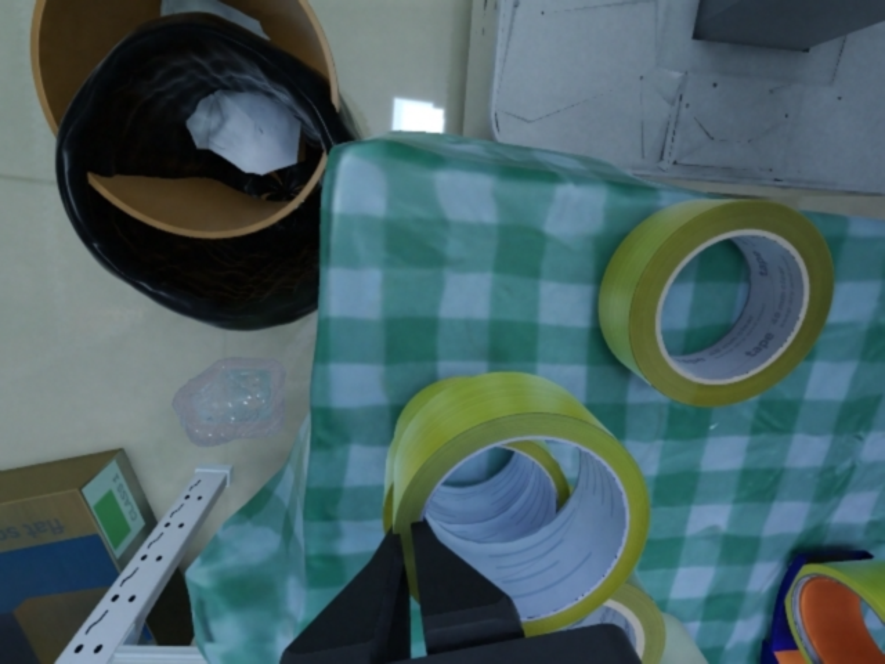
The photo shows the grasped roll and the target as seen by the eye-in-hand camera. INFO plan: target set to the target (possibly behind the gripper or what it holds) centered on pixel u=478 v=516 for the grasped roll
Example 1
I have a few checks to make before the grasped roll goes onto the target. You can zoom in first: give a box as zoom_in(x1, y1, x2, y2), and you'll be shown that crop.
zoom_in(250, 184, 730, 664)
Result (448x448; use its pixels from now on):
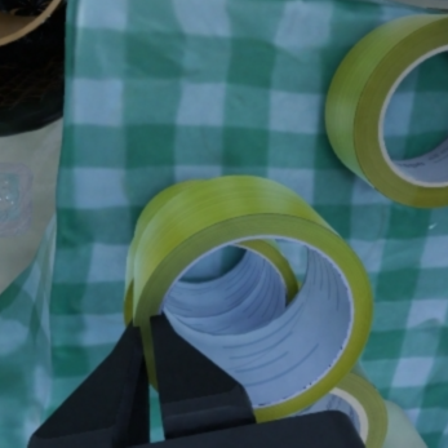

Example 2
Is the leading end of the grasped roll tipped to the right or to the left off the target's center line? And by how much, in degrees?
left, 1°

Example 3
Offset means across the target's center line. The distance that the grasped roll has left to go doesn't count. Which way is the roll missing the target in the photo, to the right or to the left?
It's missing it to the right.

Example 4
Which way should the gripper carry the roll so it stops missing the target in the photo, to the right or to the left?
It should carry it to the left.

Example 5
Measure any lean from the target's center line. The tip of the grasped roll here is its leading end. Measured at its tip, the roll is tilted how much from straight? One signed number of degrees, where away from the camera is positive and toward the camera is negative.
+3°

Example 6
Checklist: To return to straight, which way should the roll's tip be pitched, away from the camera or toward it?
The tip should be pitched 3° toward the camera.

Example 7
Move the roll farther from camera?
Yes

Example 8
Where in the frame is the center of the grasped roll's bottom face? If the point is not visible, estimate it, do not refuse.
[232, 266]

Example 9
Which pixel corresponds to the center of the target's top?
[213, 310]

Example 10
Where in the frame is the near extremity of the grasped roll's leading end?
[207, 179]

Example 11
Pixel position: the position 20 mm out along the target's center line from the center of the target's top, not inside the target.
[220, 340]

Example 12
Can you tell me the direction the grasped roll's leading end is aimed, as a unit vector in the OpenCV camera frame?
[-0.10, -0.25, 0.96]

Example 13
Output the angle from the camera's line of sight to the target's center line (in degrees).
41°

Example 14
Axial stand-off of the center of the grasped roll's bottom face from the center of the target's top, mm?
7.6 mm

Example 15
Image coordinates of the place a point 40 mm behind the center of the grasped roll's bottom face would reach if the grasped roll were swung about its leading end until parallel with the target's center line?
[254, 329]

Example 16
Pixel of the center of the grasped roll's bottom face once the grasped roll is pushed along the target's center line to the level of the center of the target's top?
[229, 257]
